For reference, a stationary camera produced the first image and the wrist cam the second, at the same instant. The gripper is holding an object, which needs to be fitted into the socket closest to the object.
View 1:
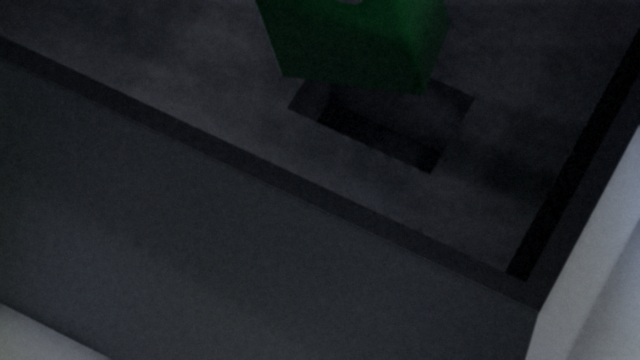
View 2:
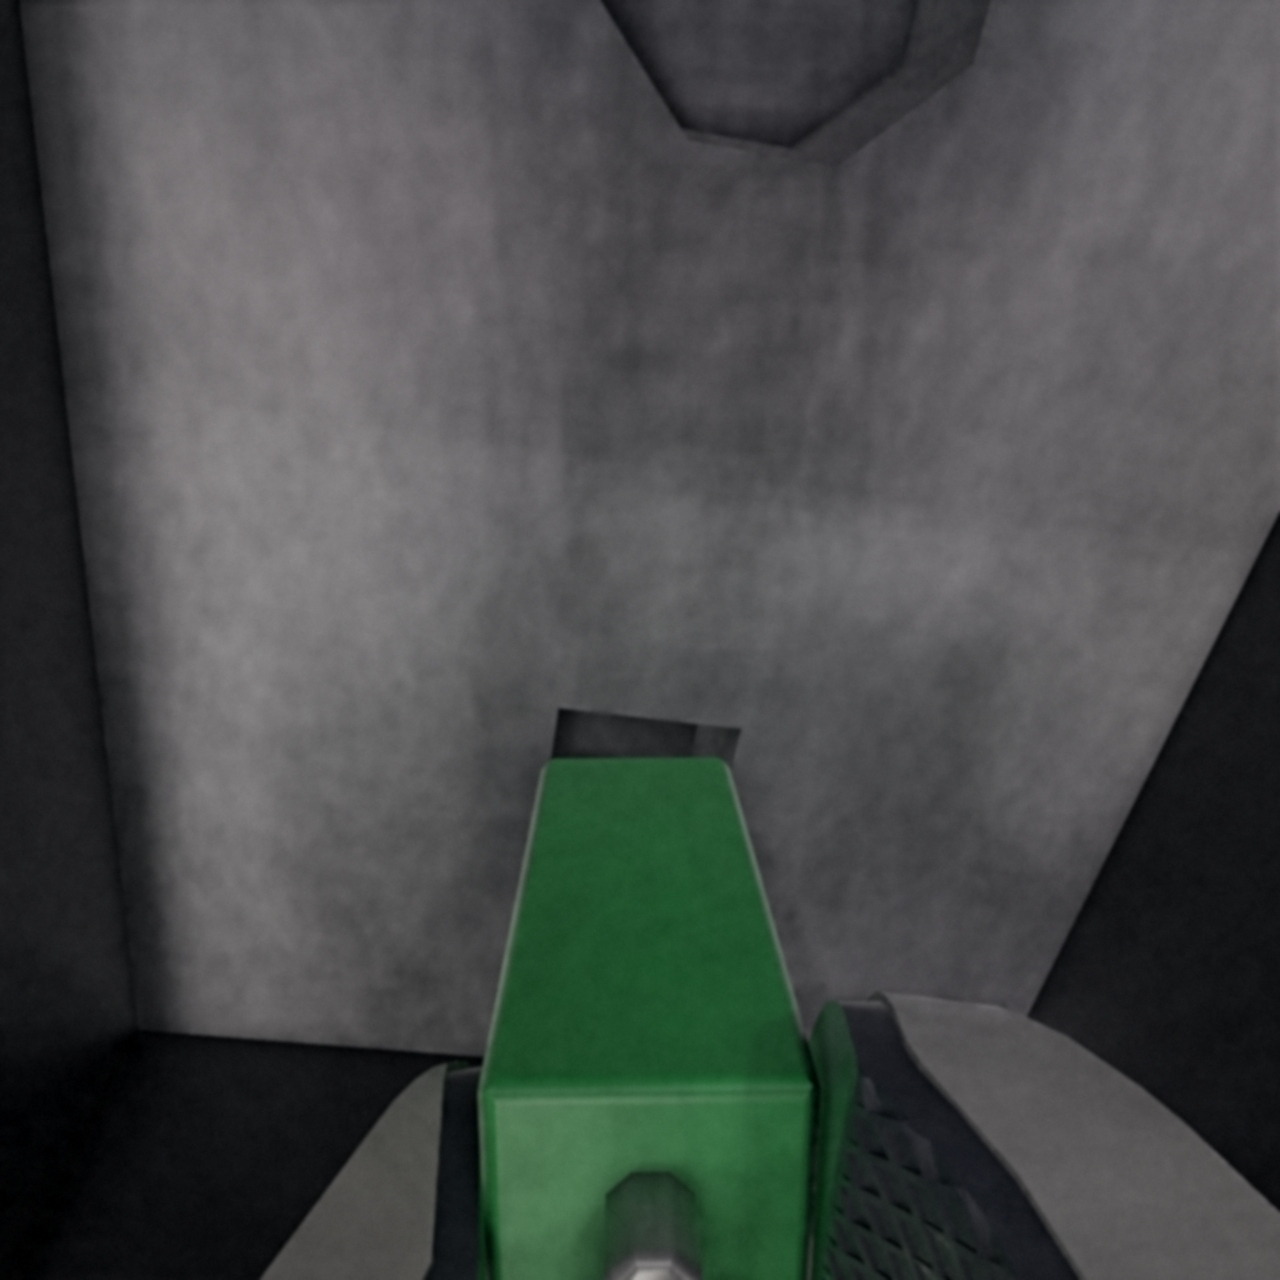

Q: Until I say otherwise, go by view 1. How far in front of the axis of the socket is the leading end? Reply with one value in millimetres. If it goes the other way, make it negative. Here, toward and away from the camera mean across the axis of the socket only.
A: -1.4
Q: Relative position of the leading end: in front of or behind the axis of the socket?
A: behind
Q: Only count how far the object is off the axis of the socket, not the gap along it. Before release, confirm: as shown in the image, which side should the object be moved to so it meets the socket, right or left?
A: Right
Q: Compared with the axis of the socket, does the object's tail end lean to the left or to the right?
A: left
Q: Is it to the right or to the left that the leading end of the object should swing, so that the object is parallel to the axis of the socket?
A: left
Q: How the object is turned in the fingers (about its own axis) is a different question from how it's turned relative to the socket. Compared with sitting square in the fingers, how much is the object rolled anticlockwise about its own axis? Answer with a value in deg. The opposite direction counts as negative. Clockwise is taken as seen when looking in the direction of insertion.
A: 0
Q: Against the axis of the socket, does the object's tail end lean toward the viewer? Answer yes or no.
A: no
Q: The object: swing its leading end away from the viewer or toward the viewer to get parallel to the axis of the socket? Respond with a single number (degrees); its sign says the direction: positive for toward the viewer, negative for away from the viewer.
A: -3
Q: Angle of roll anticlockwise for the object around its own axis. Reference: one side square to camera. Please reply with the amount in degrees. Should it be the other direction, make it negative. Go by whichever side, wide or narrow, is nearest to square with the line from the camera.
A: -31
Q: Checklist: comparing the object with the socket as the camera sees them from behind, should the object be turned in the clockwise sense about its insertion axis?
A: Yes
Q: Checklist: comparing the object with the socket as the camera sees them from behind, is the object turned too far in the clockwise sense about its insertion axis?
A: No
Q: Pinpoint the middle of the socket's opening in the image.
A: (381, 103)
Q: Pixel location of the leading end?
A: (366, 51)
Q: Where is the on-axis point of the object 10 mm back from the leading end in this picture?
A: (356, 18)
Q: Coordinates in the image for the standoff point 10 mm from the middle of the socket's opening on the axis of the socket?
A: (385, 74)
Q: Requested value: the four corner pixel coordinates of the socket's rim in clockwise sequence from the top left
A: (334, 33), (476, 97), (430, 175), (285, 108)
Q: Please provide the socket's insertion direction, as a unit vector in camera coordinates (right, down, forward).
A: [-0.04, 0.53, 0.85]
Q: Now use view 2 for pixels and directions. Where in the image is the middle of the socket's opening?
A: (628, 828)
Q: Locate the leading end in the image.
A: (635, 887)
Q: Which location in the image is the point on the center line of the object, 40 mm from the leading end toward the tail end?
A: (645, 1177)
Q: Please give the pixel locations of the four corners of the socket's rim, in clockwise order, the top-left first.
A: (556, 706), (742, 728), (690, 933), (526, 917)
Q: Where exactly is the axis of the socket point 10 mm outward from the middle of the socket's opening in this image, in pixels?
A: (630, 886)
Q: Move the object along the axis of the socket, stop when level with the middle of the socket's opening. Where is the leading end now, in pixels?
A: (631, 799)
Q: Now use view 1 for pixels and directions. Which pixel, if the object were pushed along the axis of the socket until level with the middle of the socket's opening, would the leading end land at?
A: (361, 95)
